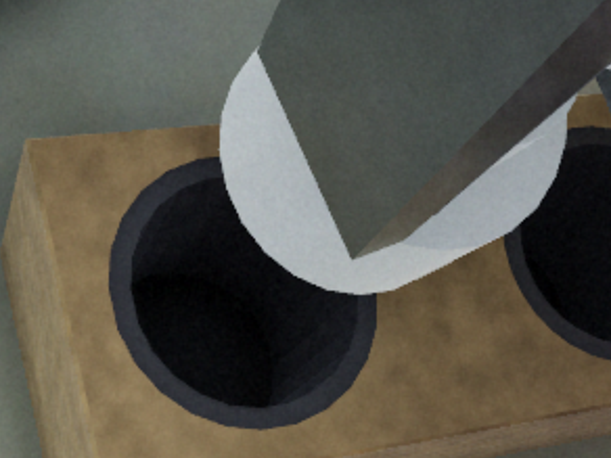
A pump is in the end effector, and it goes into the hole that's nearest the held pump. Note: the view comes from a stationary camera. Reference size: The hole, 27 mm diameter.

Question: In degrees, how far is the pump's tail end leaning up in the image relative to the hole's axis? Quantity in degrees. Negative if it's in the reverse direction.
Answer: -4
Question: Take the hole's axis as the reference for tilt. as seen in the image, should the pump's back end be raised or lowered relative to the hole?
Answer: it should be raised.
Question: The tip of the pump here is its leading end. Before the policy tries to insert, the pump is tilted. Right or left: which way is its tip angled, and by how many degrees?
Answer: Left, 2 degrees
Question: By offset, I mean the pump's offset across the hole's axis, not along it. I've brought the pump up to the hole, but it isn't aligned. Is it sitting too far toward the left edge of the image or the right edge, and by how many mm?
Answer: The right edge, 2 mm
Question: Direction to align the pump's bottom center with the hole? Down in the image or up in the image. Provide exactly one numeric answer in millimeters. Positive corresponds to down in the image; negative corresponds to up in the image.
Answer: 3
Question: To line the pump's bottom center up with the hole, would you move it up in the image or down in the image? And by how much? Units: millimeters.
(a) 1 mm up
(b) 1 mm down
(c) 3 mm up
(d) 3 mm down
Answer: d
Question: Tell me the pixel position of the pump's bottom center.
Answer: x=348, y=160
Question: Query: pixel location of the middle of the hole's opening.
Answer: x=247, y=290
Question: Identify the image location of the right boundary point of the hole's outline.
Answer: x=359, y=302
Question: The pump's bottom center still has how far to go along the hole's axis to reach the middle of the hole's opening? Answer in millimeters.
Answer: 26 mm
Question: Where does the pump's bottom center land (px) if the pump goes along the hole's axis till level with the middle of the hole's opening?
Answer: x=260, y=264
